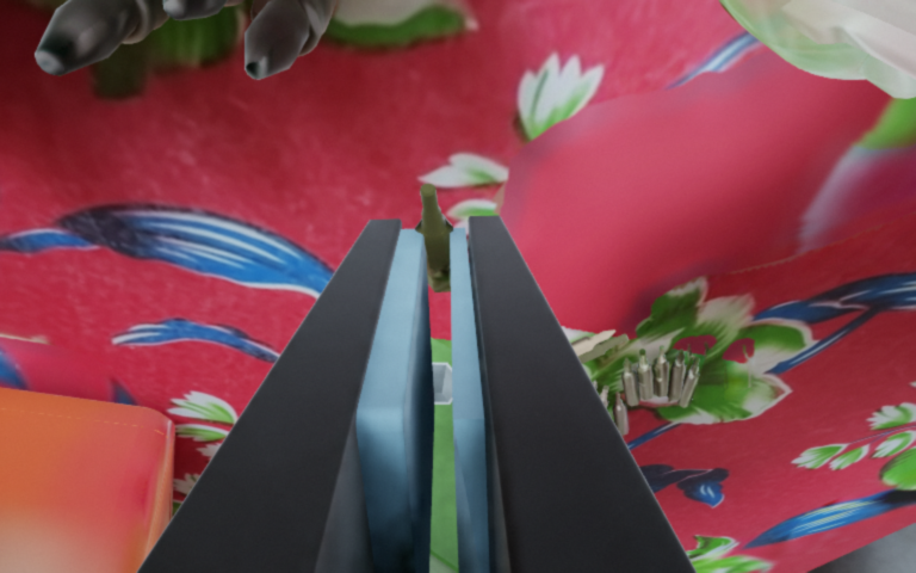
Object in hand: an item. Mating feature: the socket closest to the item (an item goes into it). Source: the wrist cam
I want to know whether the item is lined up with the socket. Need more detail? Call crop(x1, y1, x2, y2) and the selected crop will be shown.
crop(260, 100, 650, 490)
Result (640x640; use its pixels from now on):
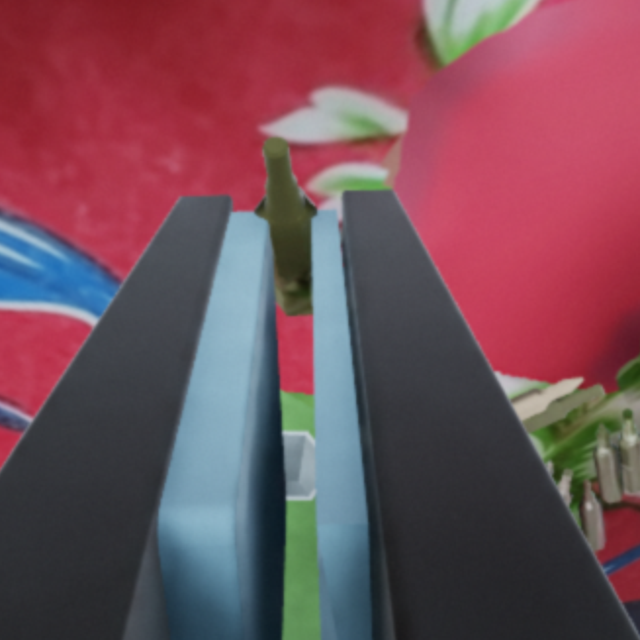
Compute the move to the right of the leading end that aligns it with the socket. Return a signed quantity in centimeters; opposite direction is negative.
0.04
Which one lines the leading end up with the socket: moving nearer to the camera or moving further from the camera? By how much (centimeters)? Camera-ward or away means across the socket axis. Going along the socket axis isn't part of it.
Nearer, 0.29 cm
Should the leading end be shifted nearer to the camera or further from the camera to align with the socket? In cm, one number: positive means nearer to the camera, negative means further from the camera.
0.29
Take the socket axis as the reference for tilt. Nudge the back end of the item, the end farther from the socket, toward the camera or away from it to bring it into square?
Away from it
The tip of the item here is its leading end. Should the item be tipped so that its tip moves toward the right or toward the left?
Its tip should move toward the left.
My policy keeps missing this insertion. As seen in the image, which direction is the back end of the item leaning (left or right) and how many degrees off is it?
Left, 6 degrees
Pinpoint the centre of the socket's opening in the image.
(285,464)
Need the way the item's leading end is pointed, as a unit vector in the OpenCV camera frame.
[0.04, 0.40, 0.91]
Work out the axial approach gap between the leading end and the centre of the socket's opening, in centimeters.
3.17 cm
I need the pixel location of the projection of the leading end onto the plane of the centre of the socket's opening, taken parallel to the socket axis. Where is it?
(284,442)
